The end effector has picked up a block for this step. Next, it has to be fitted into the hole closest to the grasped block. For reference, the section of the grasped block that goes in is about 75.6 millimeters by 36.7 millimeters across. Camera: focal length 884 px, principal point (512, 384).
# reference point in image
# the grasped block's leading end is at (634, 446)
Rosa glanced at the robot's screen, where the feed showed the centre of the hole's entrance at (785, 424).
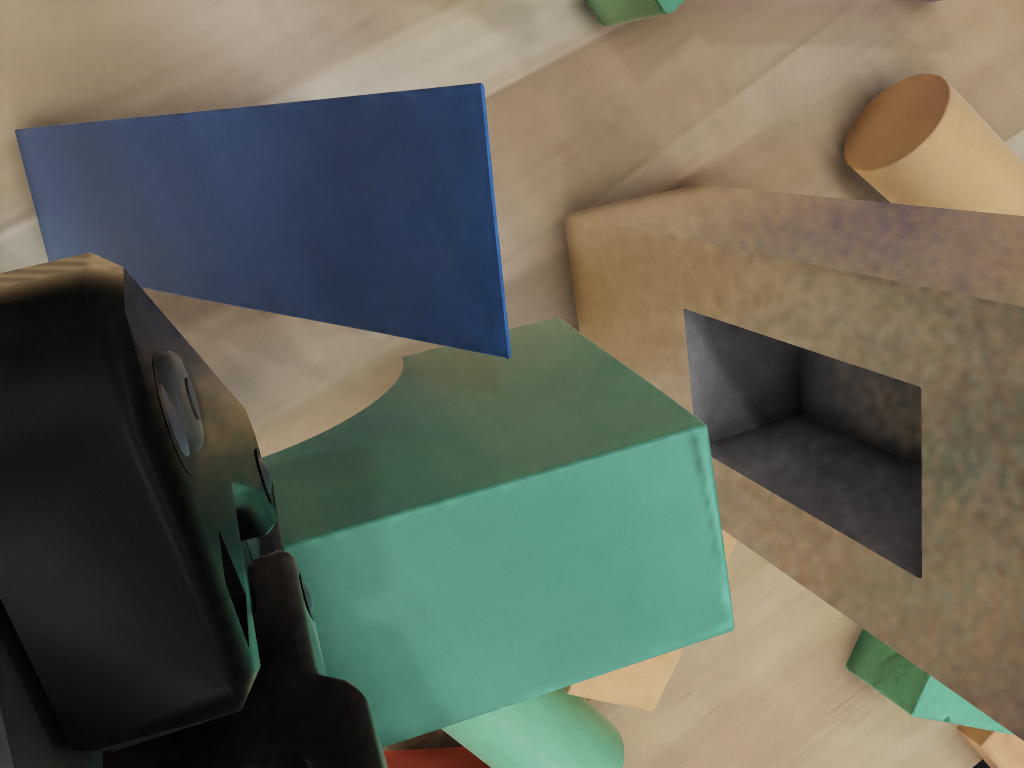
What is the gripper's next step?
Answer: Swing the block's rear end 7° toward the viewer, pivoting on its leading end. Shift the block 5.2 mm toward the bottom of the picture and 15.2 mm away from the viewer. Then guide it straight in.
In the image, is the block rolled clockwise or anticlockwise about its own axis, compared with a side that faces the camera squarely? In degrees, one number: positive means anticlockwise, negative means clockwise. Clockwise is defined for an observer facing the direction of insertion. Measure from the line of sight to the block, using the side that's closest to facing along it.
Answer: -26
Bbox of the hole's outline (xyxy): [683, 307, 921, 579]
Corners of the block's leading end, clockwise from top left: (560, 314), (712, 422), (737, 630), (586, 460)
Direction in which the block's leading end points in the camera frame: [0.95, -0.26, 0.17]
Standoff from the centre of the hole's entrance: 43.1 mm
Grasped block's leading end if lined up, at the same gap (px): (614, 479)
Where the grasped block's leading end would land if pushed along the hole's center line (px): (816, 388)
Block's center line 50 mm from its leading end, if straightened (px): (384, 524)
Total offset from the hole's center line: 16.1 mm
